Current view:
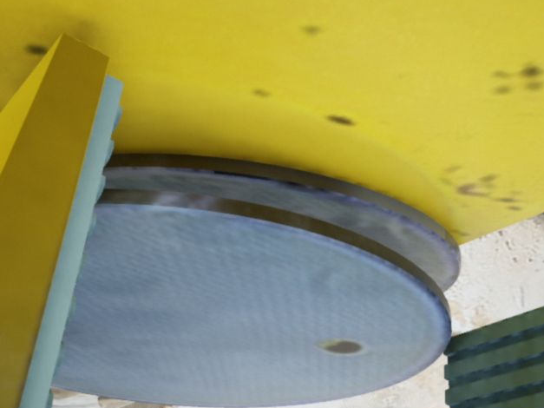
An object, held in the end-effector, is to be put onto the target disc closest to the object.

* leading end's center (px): (186, 326)
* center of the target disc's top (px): (226, 266)
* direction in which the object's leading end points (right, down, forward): [0.02, -0.88, 0.48]
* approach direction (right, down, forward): [0.06, -0.94, 0.34]
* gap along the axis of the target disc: 1.4 cm
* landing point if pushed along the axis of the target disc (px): (197, 244)
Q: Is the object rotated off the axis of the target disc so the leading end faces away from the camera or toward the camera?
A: away
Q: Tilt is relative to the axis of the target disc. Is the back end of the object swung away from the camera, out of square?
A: No
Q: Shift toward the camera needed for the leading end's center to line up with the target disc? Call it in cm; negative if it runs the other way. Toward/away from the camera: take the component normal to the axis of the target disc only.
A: -1.2
